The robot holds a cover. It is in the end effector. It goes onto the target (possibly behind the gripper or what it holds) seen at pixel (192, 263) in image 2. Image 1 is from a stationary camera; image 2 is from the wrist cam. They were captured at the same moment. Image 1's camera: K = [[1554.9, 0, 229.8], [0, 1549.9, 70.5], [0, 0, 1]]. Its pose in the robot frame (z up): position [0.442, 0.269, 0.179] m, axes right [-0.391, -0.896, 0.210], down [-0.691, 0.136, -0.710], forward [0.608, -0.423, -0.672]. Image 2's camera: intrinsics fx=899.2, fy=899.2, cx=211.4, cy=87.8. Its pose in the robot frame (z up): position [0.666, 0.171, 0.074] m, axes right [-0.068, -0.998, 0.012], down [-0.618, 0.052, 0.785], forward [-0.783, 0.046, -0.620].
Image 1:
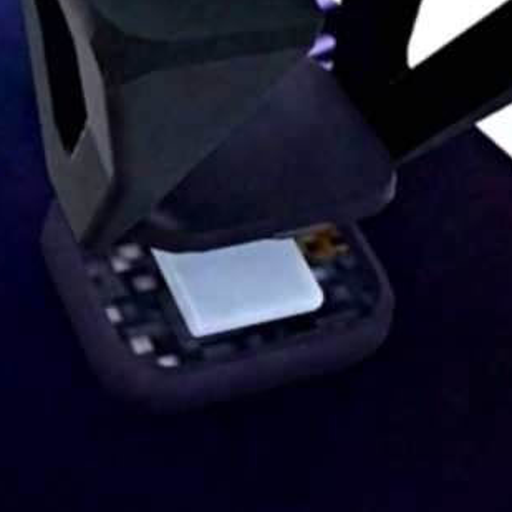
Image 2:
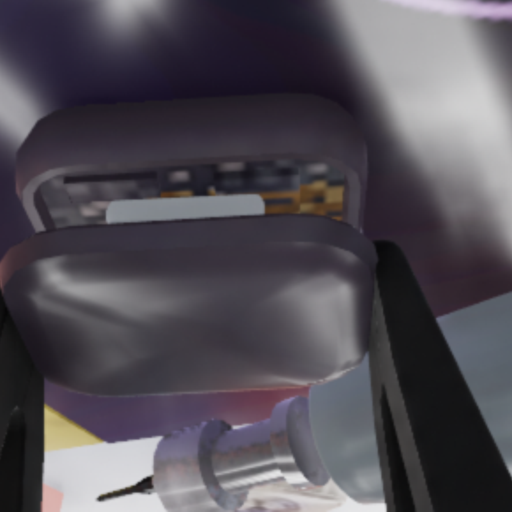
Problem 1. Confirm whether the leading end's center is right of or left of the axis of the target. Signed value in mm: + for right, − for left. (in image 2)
0.3
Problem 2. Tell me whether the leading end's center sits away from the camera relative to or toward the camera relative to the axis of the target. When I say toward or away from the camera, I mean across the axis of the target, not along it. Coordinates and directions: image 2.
toward
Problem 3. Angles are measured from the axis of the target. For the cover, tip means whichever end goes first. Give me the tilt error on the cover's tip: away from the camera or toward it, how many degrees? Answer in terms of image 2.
Away from the camera, 5°
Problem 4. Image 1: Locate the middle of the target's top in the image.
x=229, y=243
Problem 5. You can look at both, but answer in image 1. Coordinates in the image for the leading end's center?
x=225, y=149
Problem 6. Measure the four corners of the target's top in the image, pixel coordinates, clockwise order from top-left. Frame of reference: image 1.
x=130, y=191, x=258, y=167, x=330, y=296, x=195, y=326
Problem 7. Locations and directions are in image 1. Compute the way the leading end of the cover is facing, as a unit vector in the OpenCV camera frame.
[-0.18, 0.77, 0.61]
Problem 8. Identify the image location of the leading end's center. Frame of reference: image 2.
x=194, y=303
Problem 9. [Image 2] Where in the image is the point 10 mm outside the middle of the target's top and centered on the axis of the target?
x=192, y=334
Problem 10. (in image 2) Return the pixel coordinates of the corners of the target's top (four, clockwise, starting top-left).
x=102, y=221, x=265, y=214, x=269, y=299, x=129, y=305
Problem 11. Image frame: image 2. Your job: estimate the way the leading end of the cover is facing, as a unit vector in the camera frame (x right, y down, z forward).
[-0.02, -0.72, 0.69]
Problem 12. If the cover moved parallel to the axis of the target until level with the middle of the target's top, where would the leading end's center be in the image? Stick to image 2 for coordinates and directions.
x=194, y=231
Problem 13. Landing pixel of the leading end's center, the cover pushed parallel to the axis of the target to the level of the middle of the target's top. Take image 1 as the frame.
x=211, y=195
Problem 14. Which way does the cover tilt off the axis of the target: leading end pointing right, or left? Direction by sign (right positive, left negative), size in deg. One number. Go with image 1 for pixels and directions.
3
